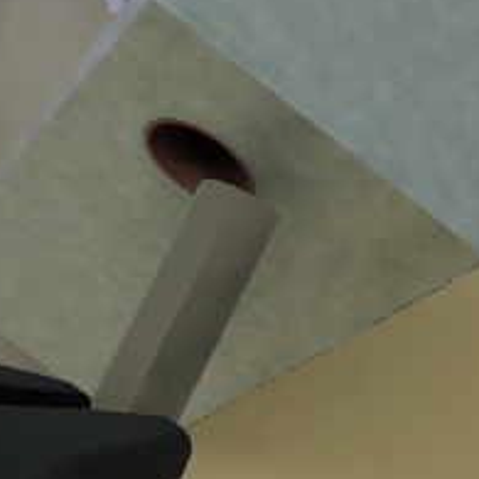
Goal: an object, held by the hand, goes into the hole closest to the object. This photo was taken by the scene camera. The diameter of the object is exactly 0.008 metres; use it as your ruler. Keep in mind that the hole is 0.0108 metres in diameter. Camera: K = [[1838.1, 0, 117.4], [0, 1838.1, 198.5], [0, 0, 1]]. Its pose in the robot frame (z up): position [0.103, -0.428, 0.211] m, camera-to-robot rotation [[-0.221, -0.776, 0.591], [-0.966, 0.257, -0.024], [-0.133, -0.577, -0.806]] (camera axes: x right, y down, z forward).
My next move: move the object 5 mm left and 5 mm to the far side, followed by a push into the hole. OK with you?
No. Swing the object's rear end 7° left and 16° to the near side, pivoting on its leading end. Then make that move, and push it straight in.
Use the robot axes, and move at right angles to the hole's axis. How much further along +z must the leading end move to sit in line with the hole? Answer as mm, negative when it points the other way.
-2
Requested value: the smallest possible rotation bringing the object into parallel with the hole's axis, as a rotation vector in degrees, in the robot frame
[12, 13, 0]
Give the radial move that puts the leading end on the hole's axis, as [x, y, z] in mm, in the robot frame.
[4.7, 4.8, -2.2]
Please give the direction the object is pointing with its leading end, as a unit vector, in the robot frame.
[0.68, -0.67, 0.30]
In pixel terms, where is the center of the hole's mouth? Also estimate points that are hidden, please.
(198, 162)
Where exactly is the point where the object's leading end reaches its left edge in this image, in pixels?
(203, 178)
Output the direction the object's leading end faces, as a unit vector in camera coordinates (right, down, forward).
[0.45, -0.87, 0.17]
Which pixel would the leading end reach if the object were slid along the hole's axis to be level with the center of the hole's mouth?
(258, 174)
